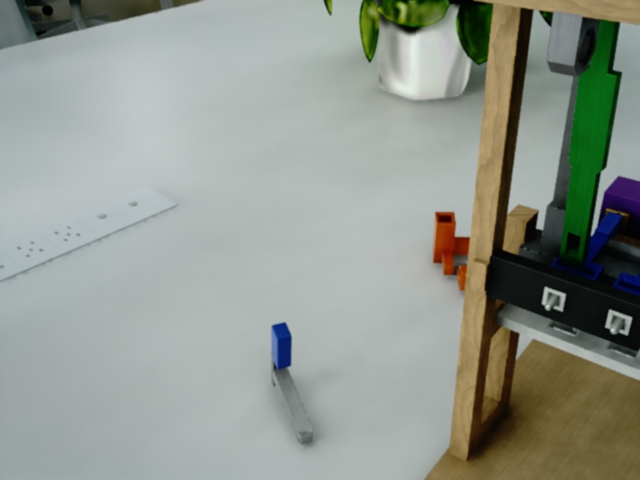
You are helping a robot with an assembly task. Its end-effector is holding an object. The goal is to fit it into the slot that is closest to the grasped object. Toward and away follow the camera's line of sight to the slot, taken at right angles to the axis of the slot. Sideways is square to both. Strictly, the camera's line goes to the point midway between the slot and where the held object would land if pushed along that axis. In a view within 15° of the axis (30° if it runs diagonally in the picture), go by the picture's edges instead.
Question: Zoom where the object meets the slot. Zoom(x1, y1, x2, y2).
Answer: zoom(520, 190, 630, 300)
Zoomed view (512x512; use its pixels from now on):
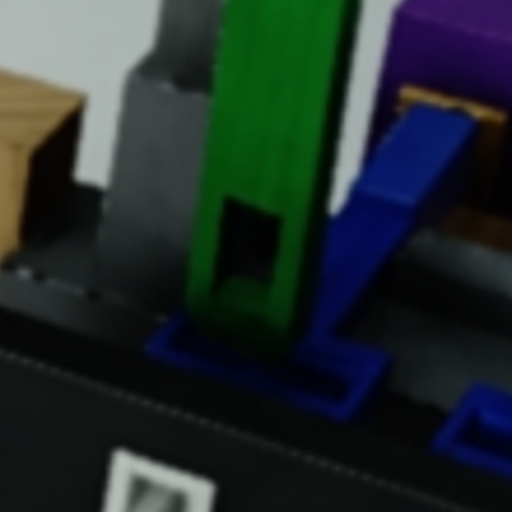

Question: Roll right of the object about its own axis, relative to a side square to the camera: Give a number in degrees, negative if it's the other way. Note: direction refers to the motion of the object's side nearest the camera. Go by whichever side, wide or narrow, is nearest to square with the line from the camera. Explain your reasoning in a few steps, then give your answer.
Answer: Across its lower end, its midline runs from [198, 330] to [287, 366]
Square to the camera, that would run from [192, 341] to [293, 355]
So it's rolled about 24° left
Final answer: -24

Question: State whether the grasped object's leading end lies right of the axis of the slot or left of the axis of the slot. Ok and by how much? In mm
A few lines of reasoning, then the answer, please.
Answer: Lower end at [242, 348], slot at [264, 357]
Gap along the axis ≈ 0.9 mm
Pushed straight in, it lands at [241, 355]
Its miss has a component of 23.4 px left
Scale that way ≈ 10.04 px/mm
Offset = 23.4 / 10.04 = 2.3 mm
Final answer: 2.3 mm left

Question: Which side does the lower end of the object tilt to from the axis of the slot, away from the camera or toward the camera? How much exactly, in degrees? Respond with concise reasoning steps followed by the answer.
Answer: Lower end at [242, 348]
30 mm back along its center line: [277, 114]
If it were straight, that would be at [290, 101]
The difference has a component of 13.5 px toward the camera
At about 4.79 px/mm, that's 13.5 / 4.79 = 2.8 mm
Its rear end leans asin(2.8 / 30) = 5° that way, so its lower end points away from the camera
Final answer: 5° away

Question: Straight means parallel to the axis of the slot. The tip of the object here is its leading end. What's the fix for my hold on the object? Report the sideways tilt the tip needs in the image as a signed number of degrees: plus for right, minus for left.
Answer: -2°

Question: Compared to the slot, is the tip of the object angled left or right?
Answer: Right.

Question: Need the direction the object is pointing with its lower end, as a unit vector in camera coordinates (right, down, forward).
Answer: [0.09, 0.80, 0.59]

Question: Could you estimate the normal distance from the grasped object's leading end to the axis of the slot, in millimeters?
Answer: 2.4
